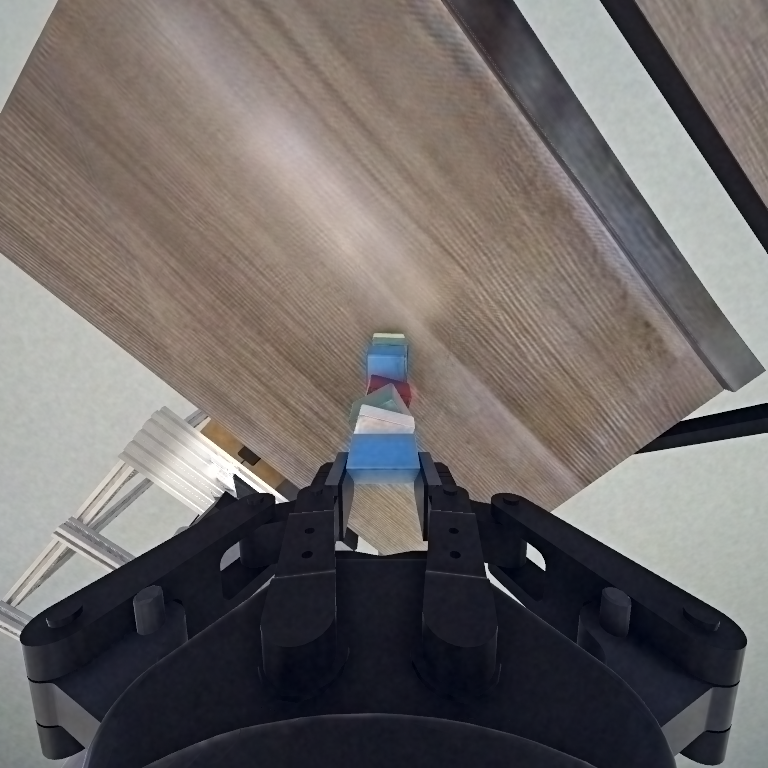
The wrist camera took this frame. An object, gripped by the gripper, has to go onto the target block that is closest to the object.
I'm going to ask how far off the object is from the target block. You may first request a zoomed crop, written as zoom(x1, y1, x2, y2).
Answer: zoom(310, 390, 440, 520)
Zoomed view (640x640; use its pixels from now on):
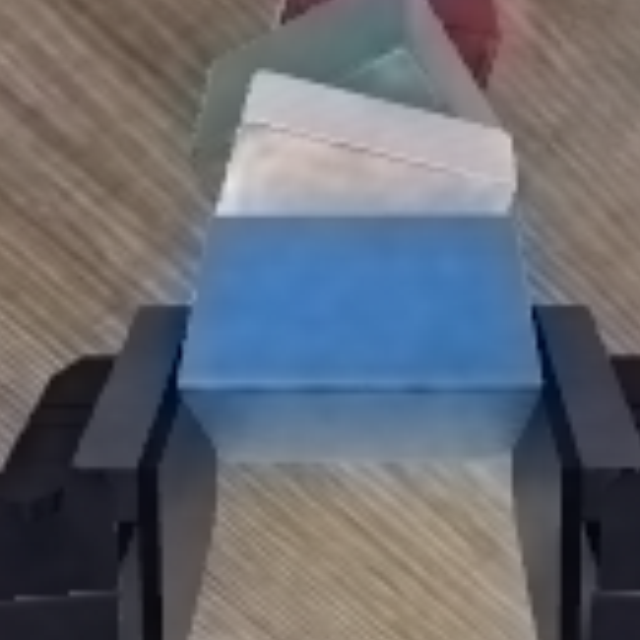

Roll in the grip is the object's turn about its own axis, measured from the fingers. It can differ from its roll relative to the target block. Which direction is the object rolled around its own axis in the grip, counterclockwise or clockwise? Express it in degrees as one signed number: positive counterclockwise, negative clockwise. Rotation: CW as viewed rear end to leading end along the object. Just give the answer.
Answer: 0

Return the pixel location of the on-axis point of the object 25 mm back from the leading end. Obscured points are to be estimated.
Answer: [362, 495]

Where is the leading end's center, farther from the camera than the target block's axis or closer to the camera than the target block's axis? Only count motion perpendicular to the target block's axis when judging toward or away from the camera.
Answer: Closer

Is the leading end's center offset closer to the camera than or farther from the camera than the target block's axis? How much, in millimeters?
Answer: Closer, 2 mm

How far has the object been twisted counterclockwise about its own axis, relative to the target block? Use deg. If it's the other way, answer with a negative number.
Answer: +16

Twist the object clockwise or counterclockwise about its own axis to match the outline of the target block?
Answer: Clockwise

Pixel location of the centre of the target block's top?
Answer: [347, 267]

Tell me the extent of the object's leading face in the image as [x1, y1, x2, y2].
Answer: [210, 206, 516, 455]

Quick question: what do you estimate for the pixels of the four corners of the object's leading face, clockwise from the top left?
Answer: [210, 207], [516, 206], [510, 454], [221, 455]

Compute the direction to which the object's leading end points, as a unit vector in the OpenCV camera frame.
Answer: [0.01, -0.34, 0.94]

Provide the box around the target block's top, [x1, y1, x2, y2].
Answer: [181, 116, 519, 409]

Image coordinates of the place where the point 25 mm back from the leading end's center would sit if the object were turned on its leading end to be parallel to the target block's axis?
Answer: [361, 490]

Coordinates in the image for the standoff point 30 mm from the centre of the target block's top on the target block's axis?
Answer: [341, 426]

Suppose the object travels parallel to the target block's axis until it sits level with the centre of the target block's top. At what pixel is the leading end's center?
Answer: [366, 250]

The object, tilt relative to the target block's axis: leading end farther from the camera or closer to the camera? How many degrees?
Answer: Closer, 1°

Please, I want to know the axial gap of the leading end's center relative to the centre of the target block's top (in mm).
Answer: 17 mm

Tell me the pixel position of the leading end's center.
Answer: [364, 334]

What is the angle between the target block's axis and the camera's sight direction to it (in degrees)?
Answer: 29°

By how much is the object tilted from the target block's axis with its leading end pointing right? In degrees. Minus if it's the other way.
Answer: 0

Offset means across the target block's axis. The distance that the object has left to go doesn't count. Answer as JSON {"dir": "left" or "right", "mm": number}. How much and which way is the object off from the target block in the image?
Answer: {"dir": "right", "mm": 2}

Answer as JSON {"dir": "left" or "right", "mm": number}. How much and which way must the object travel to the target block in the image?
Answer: {"dir": "left", "mm": 2}
